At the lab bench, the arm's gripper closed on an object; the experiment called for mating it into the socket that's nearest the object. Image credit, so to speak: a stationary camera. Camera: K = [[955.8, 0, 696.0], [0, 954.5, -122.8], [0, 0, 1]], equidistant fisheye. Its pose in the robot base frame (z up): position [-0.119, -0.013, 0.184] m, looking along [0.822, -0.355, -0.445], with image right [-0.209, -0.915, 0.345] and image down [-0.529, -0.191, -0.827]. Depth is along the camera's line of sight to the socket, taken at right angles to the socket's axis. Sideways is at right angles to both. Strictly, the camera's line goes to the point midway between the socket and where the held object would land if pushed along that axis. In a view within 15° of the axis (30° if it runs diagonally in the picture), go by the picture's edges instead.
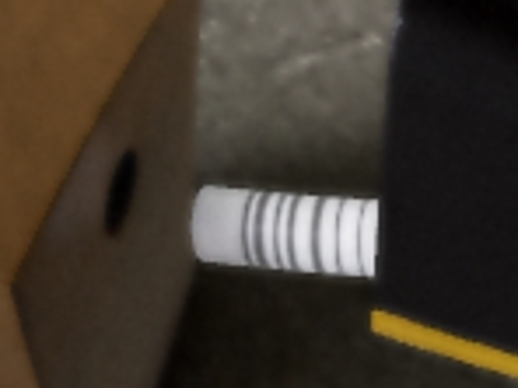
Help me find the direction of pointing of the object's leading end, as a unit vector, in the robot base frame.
[0.11, 0.96, -0.24]

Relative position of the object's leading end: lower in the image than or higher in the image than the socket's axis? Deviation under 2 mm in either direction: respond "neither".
neither

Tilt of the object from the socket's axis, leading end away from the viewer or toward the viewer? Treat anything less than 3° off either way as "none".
Away

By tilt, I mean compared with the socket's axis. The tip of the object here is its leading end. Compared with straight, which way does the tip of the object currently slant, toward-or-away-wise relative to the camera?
Away from the camera

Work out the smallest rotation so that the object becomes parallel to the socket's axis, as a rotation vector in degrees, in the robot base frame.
[14, -2, -2]

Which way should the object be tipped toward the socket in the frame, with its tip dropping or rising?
rising

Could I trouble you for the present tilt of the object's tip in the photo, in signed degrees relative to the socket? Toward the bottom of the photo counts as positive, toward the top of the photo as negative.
+10°

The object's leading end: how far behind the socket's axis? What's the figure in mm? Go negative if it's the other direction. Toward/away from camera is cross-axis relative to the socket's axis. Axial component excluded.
0.6

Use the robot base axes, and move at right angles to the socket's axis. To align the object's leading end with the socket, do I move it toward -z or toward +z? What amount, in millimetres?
0.8 mm +z
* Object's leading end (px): [205, 223]
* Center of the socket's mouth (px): [121, 193]
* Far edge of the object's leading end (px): [217, 225]
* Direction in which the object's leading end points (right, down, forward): [-0.99, -0.04, -0.15]
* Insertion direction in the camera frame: [-0.94, -0.26, -0.23]

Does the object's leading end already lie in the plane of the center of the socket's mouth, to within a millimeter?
No
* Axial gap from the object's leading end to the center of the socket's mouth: 13.0 mm
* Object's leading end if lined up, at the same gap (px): [205, 219]
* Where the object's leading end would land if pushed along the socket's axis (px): [121, 196]
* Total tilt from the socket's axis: 14°
